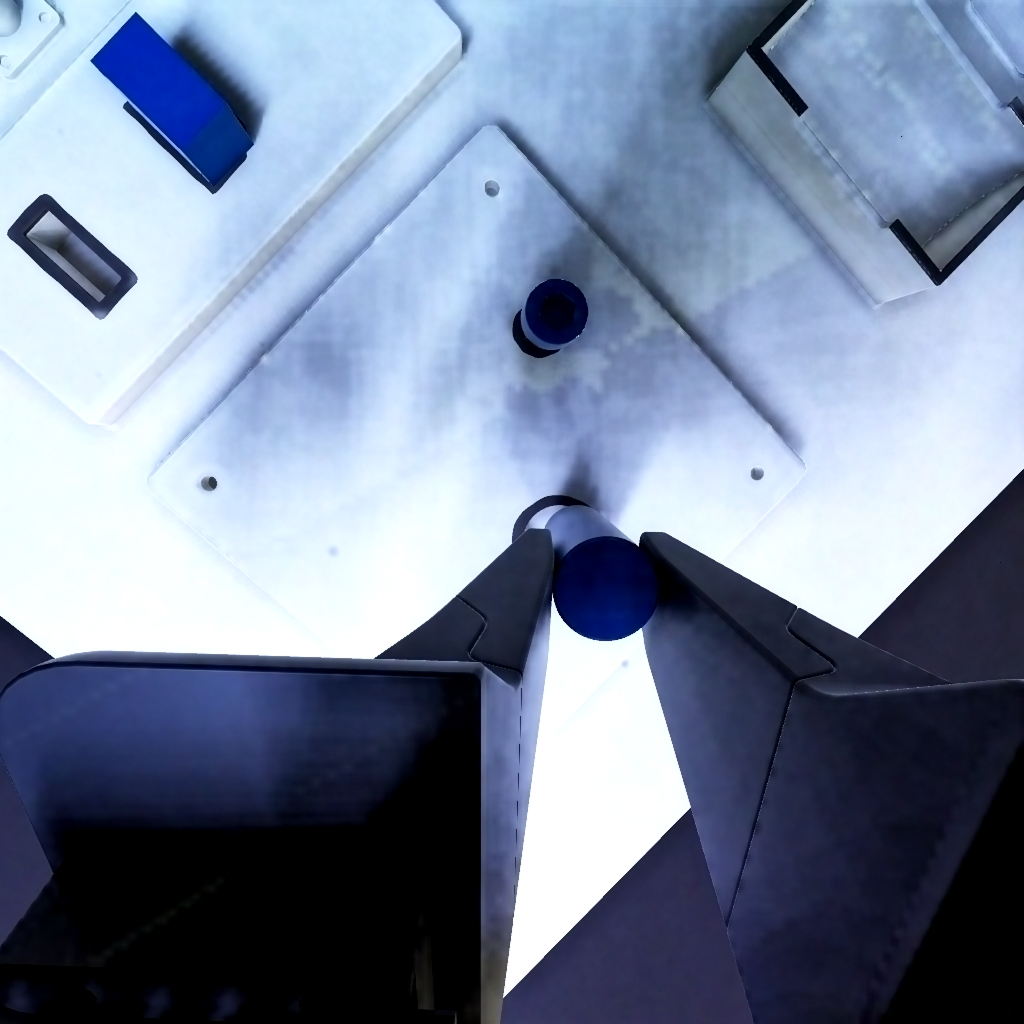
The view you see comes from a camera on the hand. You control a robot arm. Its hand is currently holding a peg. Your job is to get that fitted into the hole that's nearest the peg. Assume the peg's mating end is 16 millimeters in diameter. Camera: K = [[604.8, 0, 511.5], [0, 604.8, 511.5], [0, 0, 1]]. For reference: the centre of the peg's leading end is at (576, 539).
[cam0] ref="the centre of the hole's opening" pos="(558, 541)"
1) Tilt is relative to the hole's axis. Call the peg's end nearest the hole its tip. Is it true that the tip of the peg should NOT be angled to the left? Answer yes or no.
no
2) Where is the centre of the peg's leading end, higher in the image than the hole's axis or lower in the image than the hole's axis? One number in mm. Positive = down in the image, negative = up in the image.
-1
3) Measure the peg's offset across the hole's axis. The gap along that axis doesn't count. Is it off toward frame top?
Yes
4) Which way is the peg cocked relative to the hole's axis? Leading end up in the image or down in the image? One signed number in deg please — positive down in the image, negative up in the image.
+0.9
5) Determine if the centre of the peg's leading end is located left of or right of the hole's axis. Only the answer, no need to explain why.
Right
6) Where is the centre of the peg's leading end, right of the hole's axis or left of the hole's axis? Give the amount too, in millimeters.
Right, 3 mm
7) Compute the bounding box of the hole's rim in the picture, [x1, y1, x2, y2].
[523, 505, 593, 575]
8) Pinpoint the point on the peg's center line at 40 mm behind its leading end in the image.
(597, 575)
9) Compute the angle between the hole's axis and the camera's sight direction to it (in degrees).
14.0°
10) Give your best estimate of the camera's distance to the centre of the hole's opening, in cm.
14.5 cm
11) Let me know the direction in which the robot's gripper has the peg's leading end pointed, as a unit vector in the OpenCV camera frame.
[0.02, -0.10, 0.99]
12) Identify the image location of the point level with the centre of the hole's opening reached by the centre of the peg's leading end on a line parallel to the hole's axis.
(572, 536)
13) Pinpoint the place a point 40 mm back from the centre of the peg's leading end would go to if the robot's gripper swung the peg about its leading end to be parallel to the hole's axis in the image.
(627, 579)
